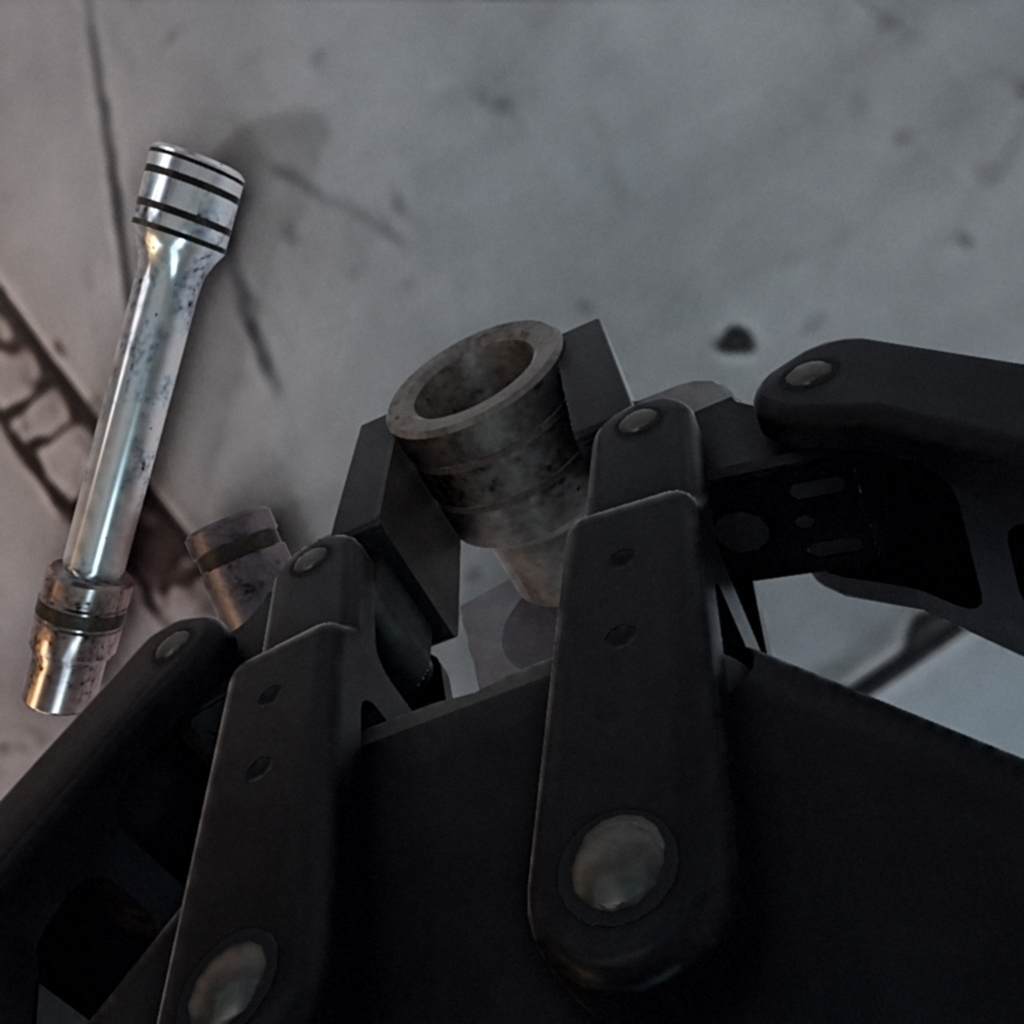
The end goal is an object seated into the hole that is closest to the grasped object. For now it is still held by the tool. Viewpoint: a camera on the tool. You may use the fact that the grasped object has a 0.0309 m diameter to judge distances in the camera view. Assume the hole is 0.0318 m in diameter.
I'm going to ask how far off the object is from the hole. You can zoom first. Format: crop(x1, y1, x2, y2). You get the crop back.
crop(330, 250, 850, 770)
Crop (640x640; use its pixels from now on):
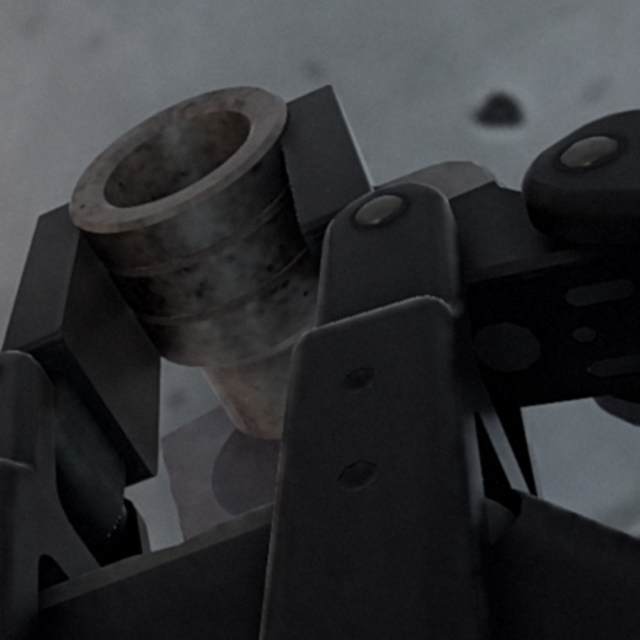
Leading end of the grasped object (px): [299, 384]
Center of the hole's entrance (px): [301, 445]
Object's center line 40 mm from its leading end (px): [181, 167]
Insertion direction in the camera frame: [0.44, 0.77, 0.46]
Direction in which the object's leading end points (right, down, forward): [0.42, 0.73, 0.53]
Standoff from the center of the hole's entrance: 11.9 mm
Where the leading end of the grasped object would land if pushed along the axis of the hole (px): [331, 441]
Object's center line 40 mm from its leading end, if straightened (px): [175, 160]

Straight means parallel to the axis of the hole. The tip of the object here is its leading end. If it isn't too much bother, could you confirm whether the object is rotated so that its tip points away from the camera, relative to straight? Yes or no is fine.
Yes

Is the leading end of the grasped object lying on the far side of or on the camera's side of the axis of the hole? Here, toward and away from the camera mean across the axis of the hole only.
Camera's side

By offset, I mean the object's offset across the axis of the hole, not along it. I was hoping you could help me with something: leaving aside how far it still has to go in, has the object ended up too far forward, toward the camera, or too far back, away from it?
forward

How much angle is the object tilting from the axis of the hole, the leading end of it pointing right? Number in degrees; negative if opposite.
0
